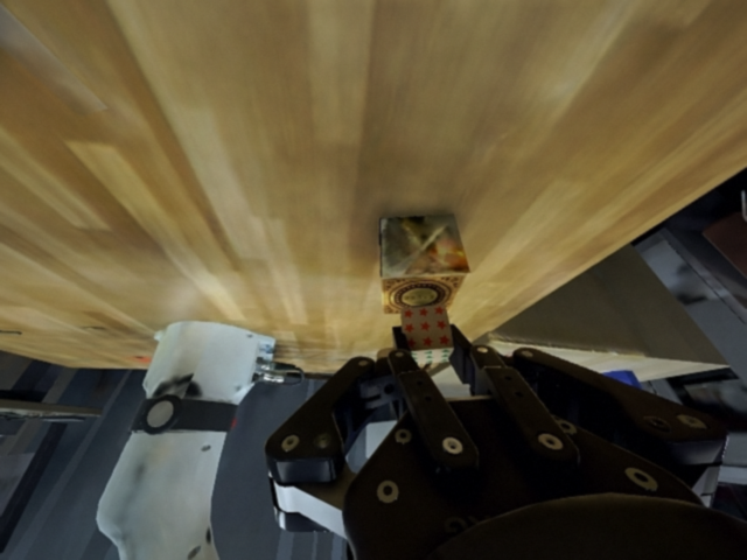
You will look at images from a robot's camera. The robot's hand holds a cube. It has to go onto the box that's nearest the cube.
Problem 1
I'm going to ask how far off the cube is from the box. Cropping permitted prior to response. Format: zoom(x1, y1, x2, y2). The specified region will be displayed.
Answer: zoom(310, 210, 490, 390)
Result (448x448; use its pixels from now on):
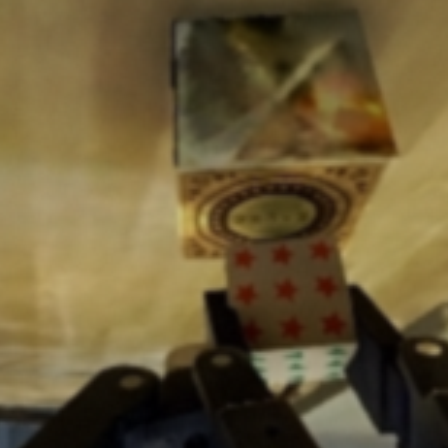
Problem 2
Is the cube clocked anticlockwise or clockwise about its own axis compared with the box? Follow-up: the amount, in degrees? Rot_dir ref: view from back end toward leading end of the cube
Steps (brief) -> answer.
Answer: Across its leading end, its midline runs from [228, 267] to [333, 257]
Matched to the box, that would run from [227, 264] to [332, 260]
So it's rolled about 7° anticlockwise
=> anticlockwise, 7 degrees
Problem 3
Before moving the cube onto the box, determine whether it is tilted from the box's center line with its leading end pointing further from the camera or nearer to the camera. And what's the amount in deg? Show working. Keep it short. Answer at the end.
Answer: If it were straight, the cube would be seen about 66° from end-on
It's seen about 64° from end-on
Its back end leans 66 - 64 = 2° nearer to the camera, so its leading end points further from the camera
=> further, 2 degrees
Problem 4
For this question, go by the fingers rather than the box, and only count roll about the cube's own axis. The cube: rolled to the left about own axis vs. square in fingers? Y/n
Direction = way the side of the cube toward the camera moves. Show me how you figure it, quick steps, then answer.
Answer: Across its leading end, its midline runs from [228, 267] to [333, 257]
Square in the fingers, that would run from [227, 264] to [332, 260]
So it's rolled about 8° to the left
=> yes
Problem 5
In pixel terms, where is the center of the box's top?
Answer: [271, 217]
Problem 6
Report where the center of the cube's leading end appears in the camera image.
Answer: [280, 262]
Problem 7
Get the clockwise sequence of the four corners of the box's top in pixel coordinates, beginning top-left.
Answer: [173, 167], [393, 157], [346, 255], [179, 261]
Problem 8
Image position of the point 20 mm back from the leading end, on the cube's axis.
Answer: [290, 329]
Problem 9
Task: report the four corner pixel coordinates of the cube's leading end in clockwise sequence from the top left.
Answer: [223, 244], [336, 231], [331, 278], [232, 288]
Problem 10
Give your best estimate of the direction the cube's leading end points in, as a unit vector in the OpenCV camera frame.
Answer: [-0.02, -0.82, 0.57]
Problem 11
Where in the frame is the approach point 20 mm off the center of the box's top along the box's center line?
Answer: [279, 278]
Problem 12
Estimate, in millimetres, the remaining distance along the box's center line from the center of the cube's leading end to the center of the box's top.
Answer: 15.2 mm
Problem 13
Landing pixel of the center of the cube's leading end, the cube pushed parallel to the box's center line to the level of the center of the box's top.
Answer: [273, 216]
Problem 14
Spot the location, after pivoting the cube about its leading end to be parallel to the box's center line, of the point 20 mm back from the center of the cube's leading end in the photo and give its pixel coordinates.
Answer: [289, 330]
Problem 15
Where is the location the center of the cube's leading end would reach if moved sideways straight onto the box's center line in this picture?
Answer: [277, 262]
